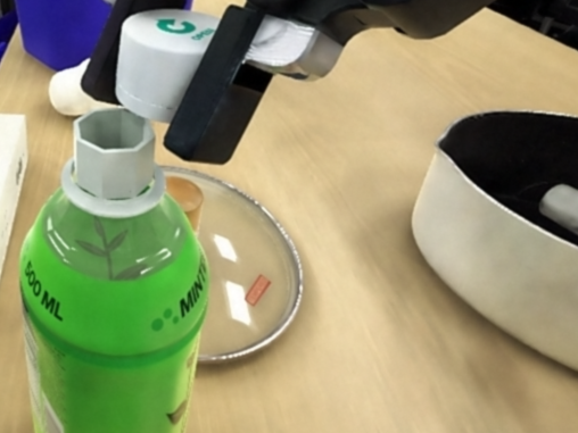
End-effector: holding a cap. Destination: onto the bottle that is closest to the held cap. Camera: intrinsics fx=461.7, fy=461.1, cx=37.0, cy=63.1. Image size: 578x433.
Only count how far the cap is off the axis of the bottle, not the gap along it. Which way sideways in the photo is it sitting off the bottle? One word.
right
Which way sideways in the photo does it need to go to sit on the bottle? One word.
left
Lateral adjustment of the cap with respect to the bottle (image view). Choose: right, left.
Left
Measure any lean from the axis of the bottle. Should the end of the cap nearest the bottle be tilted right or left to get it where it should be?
right
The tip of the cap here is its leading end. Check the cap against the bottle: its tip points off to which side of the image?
Left
